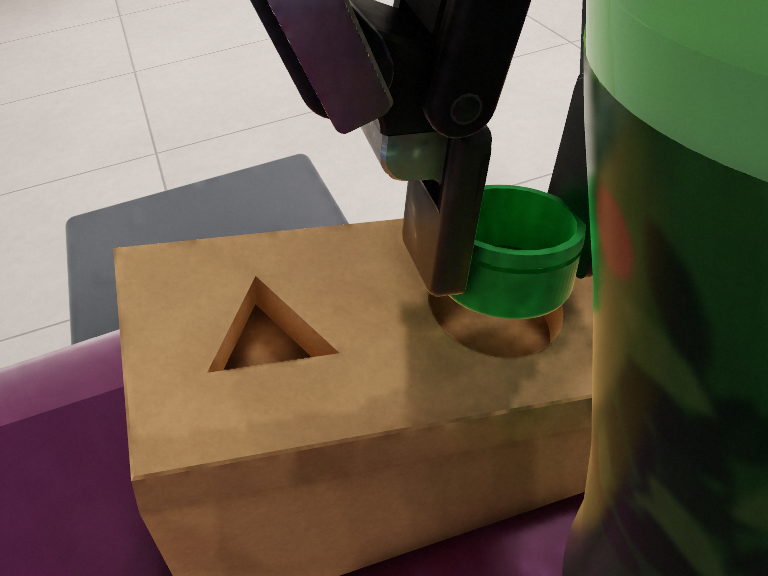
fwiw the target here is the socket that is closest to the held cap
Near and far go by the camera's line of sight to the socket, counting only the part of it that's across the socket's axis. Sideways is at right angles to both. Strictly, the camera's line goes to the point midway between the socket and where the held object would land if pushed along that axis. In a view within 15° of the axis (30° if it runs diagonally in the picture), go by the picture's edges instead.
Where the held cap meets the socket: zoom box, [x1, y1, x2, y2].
[330, 140, 600, 410]
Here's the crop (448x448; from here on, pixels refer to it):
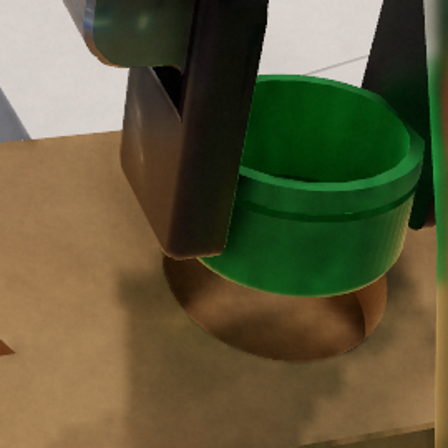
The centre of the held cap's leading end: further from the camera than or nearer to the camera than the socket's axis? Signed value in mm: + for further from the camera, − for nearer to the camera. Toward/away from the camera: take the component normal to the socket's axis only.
0.1
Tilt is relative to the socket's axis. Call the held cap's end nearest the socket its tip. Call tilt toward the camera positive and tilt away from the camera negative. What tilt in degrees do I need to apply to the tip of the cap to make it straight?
-13°
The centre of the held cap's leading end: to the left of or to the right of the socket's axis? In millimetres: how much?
0.1 mm right
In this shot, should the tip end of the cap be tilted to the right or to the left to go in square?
It should be tilted to the left.
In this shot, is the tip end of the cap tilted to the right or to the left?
It's tilted to the right.
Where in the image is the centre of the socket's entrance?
[275, 266]
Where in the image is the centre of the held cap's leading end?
[287, 238]
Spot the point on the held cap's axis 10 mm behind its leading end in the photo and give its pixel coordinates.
[297, 172]
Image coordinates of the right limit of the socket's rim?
[384, 308]
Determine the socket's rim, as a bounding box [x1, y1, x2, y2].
[161, 182, 387, 361]
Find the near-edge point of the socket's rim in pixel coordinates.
[242, 351]
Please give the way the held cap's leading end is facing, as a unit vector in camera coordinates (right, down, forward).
[-0.04, 0.82, 0.56]
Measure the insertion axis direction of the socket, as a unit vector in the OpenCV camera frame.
[-0.13, 0.64, 0.76]
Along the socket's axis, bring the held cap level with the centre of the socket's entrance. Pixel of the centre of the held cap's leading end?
[276, 266]
